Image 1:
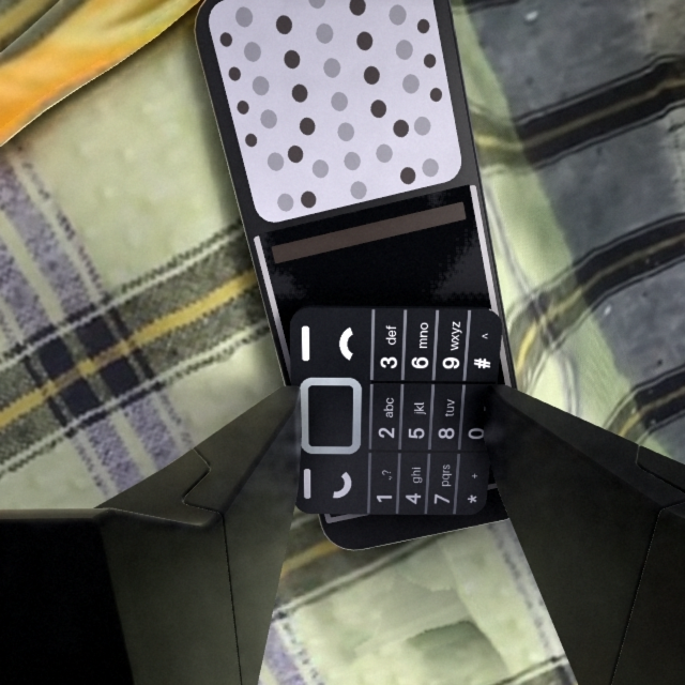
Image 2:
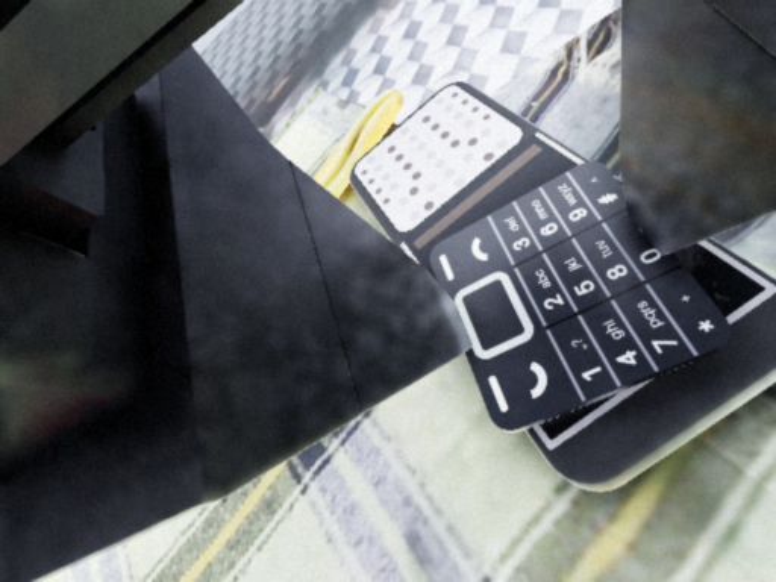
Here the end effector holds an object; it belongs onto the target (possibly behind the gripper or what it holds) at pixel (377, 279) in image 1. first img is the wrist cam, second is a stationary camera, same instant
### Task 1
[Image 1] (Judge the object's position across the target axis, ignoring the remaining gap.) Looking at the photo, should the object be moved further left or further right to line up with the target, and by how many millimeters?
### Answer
Further left, 3 mm

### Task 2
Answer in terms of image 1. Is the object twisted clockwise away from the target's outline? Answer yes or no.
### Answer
Yes

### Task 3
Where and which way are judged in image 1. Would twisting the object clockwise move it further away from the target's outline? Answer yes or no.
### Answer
Yes

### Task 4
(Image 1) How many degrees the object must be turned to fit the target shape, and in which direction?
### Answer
13.6° counterclockwise

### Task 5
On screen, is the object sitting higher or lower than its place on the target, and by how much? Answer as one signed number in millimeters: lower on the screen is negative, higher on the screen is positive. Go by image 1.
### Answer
-28 mm

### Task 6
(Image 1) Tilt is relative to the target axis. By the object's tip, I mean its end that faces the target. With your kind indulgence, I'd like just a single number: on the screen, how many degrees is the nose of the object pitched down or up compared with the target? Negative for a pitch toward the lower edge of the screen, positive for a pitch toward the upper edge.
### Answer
+4.7°
